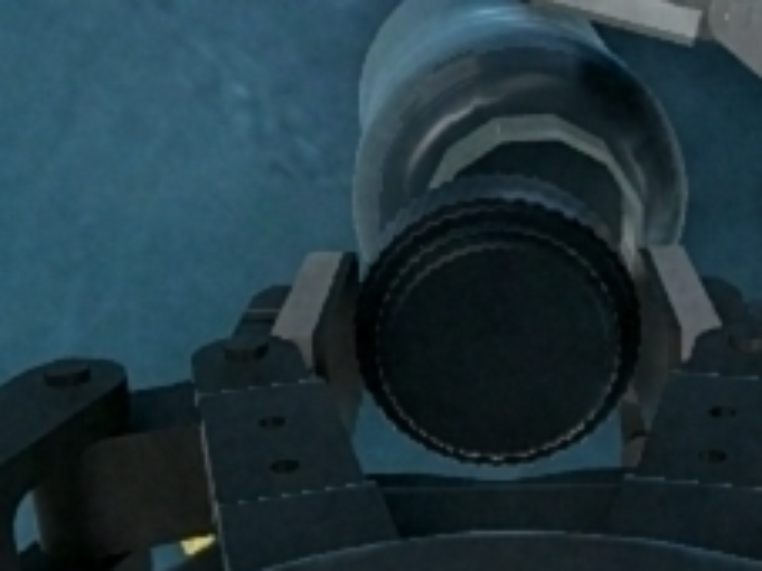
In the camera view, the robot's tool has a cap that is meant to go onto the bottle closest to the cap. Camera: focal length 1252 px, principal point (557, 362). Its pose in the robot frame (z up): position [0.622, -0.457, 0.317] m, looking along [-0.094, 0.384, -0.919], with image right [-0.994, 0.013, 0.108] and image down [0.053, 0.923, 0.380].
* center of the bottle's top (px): (533, 240)
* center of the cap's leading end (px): (497, 304)
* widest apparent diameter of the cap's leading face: 271 px
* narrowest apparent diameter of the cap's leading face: 254 px
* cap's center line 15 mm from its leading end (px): (497, 340)
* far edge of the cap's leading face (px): (527, 423)
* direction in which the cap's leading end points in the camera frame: [-0.04, -0.38, 0.92]
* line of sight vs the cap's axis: 19.9 degrees
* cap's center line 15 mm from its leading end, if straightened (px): (504, 339)
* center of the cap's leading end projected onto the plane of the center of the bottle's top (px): (493, 283)

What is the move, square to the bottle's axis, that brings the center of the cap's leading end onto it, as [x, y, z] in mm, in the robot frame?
[-6.6, -7.0, 0.0]

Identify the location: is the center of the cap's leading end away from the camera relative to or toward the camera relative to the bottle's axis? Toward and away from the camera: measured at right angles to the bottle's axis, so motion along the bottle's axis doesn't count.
away

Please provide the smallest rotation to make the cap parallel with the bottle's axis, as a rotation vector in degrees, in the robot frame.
[0, -4, 0]

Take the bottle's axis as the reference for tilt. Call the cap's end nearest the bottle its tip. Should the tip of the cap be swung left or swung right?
It should be swung left.

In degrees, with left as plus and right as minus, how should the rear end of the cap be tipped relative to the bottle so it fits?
-3.6°

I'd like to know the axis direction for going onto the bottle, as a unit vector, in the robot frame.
[0.00, 0.00, -1.00]
